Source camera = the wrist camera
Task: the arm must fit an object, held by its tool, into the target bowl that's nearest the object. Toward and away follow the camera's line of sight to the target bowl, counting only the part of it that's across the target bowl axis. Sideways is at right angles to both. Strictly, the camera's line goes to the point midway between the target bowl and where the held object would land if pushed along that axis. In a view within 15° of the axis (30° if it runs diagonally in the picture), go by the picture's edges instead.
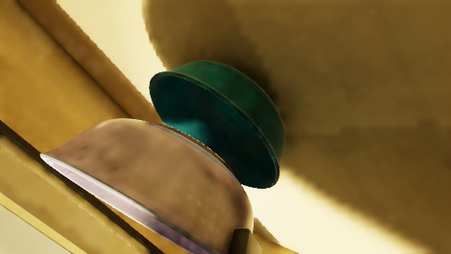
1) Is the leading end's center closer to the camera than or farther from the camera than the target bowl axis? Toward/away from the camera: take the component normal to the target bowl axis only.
Closer

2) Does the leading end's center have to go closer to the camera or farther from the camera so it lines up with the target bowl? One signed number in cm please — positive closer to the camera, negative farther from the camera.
-2.72

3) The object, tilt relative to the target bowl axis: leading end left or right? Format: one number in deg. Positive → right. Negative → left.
-8

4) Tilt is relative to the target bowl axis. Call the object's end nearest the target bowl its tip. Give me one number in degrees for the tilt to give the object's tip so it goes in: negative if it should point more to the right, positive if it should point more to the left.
-8°
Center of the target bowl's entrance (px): (208, 137)
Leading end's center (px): (186, 158)
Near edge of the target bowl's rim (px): (234, 108)
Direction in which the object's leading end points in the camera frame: [0.45, -0.76, 0.47]
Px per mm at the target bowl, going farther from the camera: 0.5
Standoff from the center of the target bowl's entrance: 3.06 cm
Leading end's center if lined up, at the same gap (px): (182, 168)
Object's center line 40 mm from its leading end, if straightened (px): (138, 214)
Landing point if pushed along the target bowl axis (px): (216, 123)
